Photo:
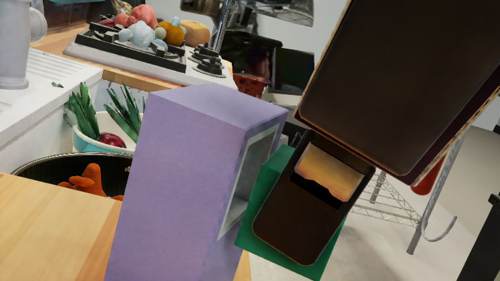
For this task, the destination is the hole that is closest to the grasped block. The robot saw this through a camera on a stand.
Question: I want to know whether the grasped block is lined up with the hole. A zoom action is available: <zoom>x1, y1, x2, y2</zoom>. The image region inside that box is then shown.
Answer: <zoom>210, 80, 400, 270</zoom>
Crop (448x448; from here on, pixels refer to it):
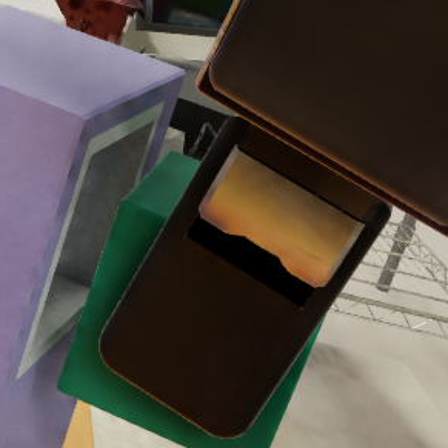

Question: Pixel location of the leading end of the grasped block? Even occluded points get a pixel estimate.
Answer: x=115, y=262

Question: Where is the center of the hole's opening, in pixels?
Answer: x=95, y=231

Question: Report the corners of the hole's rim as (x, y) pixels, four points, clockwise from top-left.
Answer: x=91, y=155, x=154, y=119, x=98, y=291, x=28, y=356

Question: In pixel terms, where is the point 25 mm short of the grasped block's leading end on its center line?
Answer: x=279, y=331

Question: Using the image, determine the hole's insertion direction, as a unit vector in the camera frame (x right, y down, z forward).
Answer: [-0.90, -0.35, 0.25]

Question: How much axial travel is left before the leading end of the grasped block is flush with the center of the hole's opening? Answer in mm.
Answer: 4 mm

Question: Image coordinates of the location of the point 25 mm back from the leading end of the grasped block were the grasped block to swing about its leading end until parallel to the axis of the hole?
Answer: x=279, y=331

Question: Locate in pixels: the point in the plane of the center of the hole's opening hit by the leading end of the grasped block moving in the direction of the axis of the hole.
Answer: x=88, y=251

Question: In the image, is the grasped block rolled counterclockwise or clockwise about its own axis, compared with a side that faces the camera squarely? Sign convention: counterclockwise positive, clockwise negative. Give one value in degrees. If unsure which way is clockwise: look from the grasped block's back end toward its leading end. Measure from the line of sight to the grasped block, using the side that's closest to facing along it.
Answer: 23.8

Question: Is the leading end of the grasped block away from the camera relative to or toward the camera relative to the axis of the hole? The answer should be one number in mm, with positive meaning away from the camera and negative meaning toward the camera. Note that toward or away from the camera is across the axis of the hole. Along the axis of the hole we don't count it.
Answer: 1

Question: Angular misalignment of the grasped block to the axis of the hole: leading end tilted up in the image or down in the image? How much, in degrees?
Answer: up, 0.1°

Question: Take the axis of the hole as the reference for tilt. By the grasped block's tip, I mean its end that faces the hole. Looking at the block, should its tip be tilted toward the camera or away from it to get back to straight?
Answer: away

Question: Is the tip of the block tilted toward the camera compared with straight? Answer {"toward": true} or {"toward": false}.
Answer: {"toward": true}

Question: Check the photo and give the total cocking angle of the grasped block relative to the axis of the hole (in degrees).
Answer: 3.5°
